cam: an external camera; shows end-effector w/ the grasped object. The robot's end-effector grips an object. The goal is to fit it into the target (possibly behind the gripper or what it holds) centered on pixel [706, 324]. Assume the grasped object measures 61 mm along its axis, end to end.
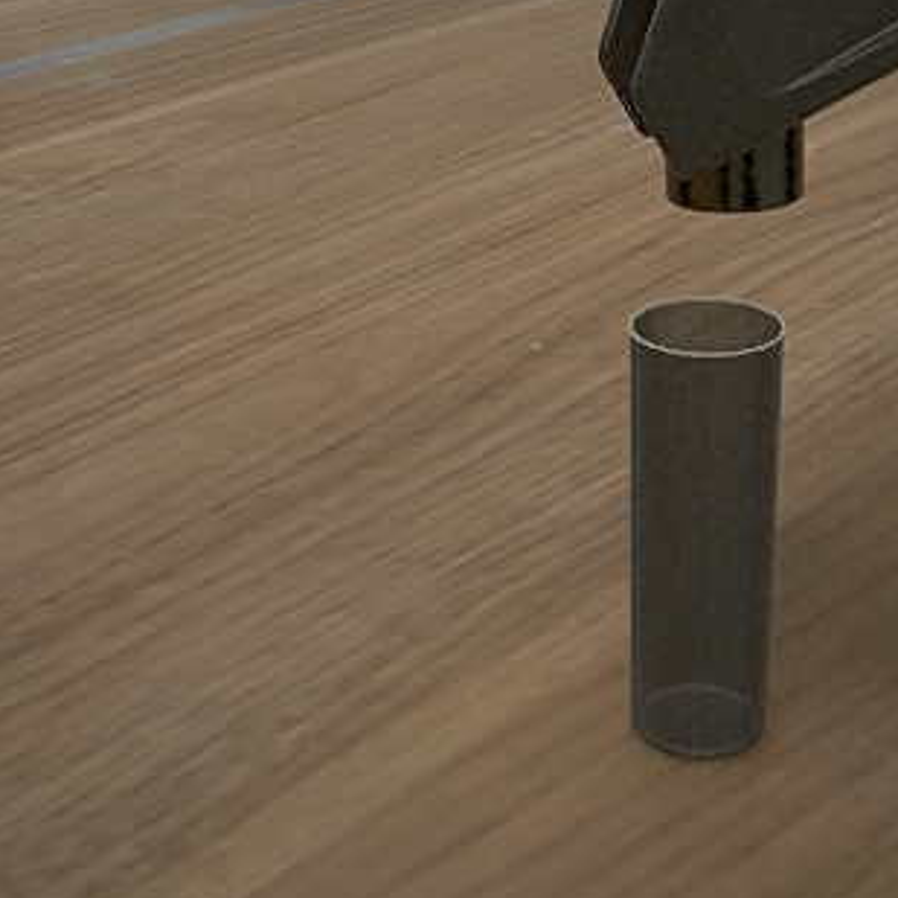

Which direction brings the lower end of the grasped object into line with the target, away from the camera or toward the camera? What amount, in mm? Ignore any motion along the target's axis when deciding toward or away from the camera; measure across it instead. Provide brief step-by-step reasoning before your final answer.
Lower end at (734, 196), target at (706, 324)
Gap along the axis ≈ 17.1 mm
Pushed straight in, it lands at (731, 334)
Its miss has a component of 9.2 px toward the camera
Scale that way ≈ 3.1 px/mm
Offset = 9.2 / 3.1 = 3.0 mm
=> 3.0 mm away
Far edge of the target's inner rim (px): (707, 298)
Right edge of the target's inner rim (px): (781, 326)
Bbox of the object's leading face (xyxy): [665, 179, 804, 215]
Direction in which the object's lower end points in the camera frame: [0.06, 0.94, 0.34]
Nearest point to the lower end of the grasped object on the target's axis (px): (709, 188)
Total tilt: 3°
